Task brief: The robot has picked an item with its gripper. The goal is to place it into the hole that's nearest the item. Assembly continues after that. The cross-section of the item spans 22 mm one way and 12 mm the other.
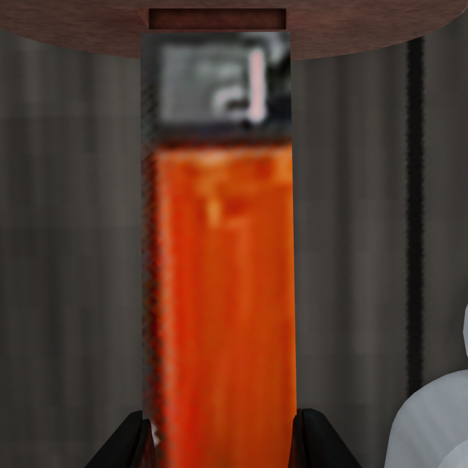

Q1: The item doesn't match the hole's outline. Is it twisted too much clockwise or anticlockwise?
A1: clockwise
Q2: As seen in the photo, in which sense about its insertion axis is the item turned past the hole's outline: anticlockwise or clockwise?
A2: clockwise
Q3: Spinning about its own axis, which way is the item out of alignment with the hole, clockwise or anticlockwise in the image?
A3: It's out clockwise.
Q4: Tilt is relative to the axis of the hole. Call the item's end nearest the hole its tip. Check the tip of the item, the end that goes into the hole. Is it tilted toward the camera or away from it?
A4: Away from it
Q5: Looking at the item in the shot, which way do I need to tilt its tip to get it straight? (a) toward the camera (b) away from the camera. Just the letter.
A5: a
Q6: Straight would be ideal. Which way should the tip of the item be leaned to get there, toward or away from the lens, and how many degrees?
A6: Toward the lens, 7°
